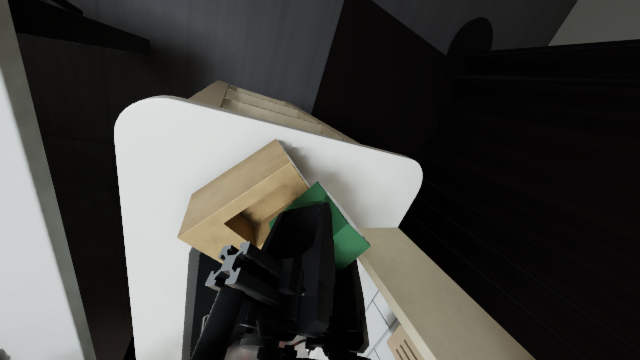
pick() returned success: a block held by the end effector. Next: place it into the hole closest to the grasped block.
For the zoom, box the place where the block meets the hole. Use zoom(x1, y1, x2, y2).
zoom(200, 110, 410, 320)
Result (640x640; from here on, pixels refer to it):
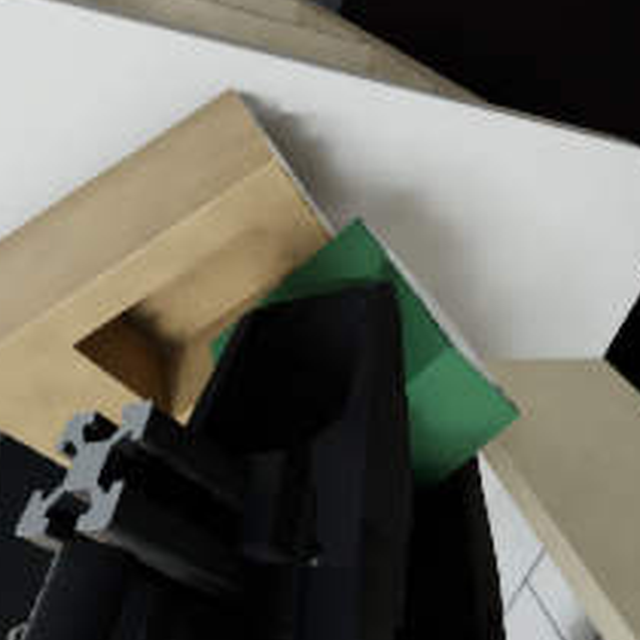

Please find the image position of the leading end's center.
(320, 312)

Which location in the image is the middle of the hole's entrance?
(212, 327)

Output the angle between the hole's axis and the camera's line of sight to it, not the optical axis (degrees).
40°

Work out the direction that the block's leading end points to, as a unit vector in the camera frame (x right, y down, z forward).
[-0.37, -0.48, 0.80]

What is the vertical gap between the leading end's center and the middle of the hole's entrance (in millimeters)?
10.4 mm

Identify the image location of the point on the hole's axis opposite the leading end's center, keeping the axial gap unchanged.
(220, 360)

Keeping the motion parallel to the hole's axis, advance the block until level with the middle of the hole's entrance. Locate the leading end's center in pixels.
(306, 283)

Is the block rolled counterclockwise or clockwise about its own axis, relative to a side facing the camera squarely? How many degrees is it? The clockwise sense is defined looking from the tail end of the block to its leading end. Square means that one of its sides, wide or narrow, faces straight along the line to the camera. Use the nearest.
counterclockwise, 18°

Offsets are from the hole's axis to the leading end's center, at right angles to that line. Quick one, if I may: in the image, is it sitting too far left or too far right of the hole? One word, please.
right

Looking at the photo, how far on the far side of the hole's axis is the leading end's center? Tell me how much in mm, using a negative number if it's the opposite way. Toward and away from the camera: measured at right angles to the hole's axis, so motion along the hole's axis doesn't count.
-1.8

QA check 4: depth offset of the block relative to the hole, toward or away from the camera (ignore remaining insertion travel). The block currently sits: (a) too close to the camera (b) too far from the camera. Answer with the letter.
a

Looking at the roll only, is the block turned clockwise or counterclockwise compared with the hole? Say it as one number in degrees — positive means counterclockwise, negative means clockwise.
8

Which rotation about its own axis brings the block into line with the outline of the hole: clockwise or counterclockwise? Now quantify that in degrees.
clockwise, 8°
